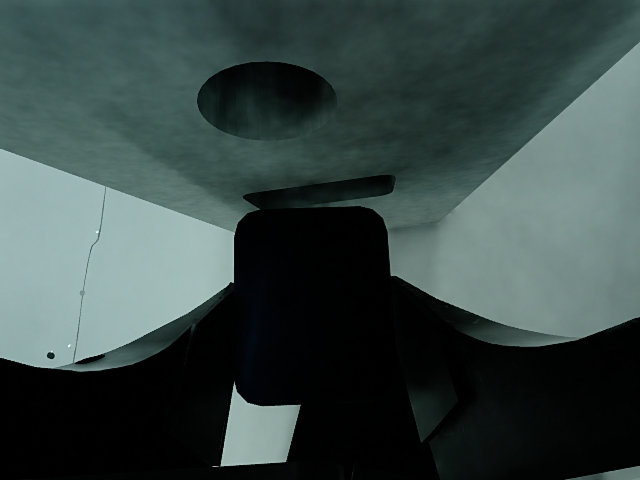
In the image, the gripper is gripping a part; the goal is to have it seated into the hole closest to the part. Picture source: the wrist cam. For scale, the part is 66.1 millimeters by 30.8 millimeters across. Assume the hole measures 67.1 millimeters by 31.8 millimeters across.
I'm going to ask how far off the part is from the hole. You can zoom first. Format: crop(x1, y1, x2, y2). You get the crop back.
crop(140, 160, 450, 470)
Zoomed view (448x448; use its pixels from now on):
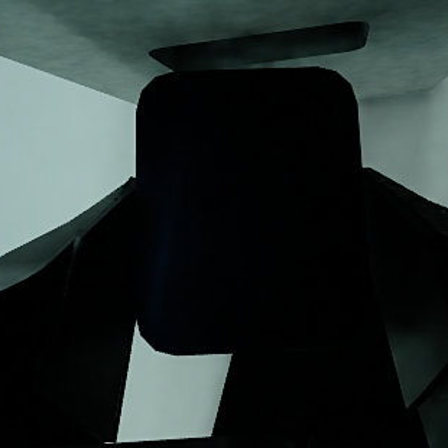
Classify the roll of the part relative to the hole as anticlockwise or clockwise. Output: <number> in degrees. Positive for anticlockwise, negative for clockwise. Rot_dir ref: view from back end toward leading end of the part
-10
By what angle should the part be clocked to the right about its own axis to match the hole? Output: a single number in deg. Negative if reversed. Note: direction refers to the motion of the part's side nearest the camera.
-10
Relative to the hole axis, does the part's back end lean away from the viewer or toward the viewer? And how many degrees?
toward, 1°
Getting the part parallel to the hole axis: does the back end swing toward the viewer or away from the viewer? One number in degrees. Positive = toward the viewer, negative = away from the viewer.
-1
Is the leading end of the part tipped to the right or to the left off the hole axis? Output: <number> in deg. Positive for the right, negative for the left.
3
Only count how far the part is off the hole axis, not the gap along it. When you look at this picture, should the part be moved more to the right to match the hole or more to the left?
right
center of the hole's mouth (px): [260, 50]
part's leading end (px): [246, 76]
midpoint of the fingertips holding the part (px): [249, 170]
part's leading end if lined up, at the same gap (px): [263, 73]
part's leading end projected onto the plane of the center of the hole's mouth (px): [244, 53]
